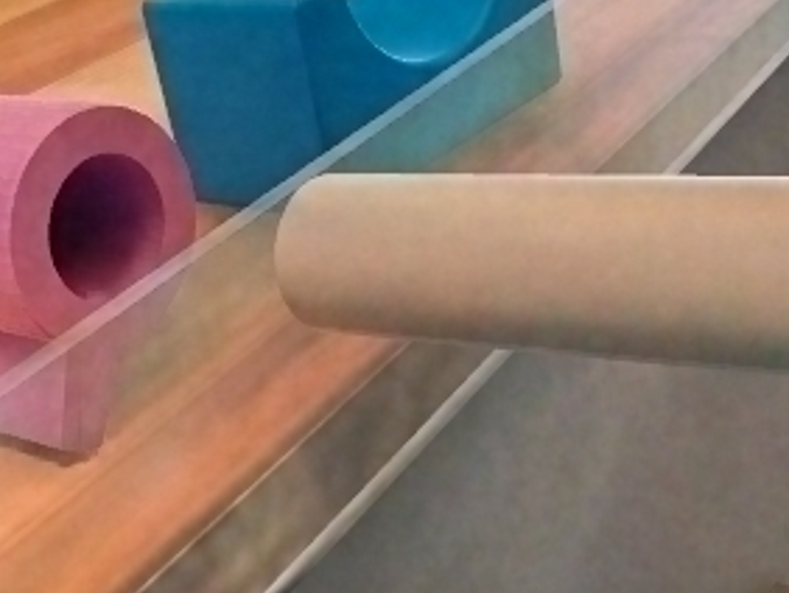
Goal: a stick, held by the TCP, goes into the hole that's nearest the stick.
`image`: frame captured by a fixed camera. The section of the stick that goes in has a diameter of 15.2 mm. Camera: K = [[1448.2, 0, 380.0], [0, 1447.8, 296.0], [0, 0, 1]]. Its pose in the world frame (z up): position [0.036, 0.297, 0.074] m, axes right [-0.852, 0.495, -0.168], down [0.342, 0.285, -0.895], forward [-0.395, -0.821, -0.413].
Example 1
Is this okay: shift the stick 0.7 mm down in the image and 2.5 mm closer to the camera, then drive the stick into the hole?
No. Swing the stick's tail end 4° down in the image and 2° farther from the camera, pivoting on its leading end. Then make that move, and slide it straight in.
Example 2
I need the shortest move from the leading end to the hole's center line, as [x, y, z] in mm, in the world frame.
[2.3, 1.0, 0.6]
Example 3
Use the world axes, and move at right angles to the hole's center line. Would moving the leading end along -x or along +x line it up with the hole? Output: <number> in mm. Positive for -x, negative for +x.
-2.3
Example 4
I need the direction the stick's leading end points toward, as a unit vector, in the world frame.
[0.39, -0.92, -0.08]
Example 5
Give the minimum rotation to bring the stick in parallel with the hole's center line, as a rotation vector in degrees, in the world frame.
[-4, -2, 0]
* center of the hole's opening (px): [108, 228]
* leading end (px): [326, 253]
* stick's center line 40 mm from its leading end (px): [713, 272]
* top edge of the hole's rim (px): [119, 152]
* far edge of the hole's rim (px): [163, 236]
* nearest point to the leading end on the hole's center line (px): [308, 258]
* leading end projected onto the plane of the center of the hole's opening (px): [127, 224]
